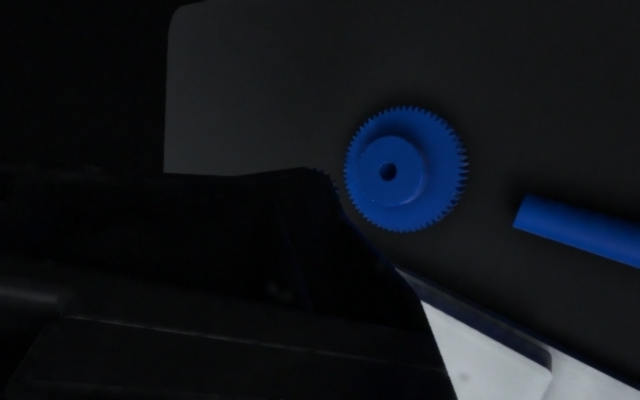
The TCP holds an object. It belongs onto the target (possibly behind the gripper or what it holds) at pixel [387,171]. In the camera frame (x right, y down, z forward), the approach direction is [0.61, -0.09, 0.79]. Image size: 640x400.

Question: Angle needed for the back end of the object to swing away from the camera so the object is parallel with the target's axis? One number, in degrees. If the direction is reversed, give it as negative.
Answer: 7
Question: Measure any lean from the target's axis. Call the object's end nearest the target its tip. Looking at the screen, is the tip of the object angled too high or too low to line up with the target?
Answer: Too high
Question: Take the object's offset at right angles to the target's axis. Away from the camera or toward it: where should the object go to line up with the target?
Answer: Toward it
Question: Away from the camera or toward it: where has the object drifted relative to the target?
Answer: Away from it
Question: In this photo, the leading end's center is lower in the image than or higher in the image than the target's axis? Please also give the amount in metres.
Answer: Lower, 0.0073 m
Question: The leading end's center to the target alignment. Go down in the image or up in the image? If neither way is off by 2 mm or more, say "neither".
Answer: Up
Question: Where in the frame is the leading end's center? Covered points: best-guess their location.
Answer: (316, 193)
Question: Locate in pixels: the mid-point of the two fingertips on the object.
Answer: (300, 196)
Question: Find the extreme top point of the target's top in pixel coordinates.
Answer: (384, 135)
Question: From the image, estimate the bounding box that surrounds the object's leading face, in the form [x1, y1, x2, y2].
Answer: [294, 168, 340, 218]
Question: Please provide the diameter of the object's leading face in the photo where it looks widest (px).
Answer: 52 px
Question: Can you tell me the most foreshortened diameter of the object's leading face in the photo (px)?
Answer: 43 px
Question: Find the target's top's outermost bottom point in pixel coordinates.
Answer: (390, 206)
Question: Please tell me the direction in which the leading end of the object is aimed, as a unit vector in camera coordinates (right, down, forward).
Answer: [0.47, -0.32, 0.82]
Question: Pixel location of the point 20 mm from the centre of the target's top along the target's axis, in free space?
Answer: (367, 172)
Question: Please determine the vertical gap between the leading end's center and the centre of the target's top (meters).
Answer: 0.0328 m
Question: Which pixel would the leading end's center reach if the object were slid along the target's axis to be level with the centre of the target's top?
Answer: (356, 188)
